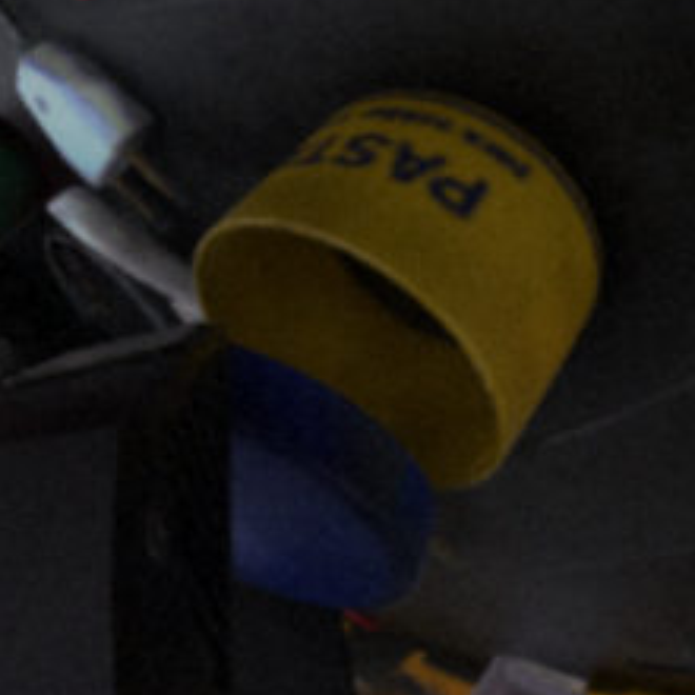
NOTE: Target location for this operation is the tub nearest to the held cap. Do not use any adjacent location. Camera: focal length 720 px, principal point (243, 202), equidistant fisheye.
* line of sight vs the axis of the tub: 63 deg
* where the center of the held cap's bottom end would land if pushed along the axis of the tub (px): (310, 401)
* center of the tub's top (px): (334, 371)
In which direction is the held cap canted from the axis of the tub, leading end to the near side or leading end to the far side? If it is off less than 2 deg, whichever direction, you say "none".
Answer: far side
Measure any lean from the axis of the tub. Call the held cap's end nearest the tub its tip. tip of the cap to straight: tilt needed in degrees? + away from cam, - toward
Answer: -7°
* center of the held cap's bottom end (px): (264, 457)
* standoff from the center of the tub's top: 14.8 mm
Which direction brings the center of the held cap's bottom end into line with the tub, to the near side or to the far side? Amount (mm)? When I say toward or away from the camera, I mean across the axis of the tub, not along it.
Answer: near side, 16.5 mm
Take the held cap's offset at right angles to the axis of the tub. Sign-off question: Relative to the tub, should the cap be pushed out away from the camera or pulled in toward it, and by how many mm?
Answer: In toward the camera, 16.5 mm
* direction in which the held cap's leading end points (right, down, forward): [0.46, -0.59, 0.66]
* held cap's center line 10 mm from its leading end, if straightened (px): (230, 497)
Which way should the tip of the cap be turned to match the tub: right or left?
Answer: Right
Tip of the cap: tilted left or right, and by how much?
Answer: Left by 9°
